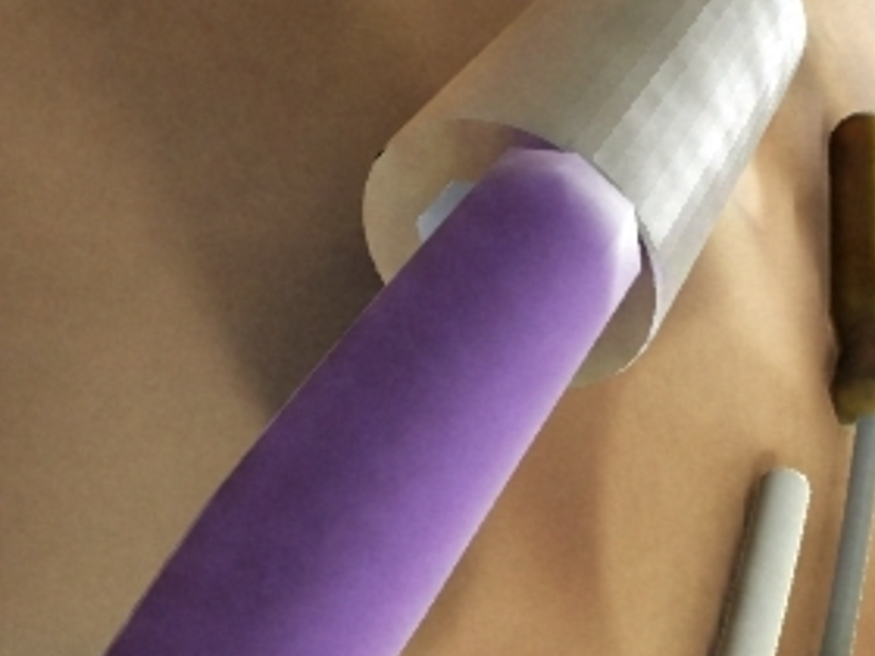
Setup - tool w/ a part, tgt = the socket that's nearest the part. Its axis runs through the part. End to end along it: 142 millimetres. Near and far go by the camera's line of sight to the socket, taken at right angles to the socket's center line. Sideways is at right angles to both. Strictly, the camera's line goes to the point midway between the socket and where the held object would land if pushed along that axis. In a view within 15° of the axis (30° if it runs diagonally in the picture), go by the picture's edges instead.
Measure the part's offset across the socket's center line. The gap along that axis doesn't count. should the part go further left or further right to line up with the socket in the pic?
further left
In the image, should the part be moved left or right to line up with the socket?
Left
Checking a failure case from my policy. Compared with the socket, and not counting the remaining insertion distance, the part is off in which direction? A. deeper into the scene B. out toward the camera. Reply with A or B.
B
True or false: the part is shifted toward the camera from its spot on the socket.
True
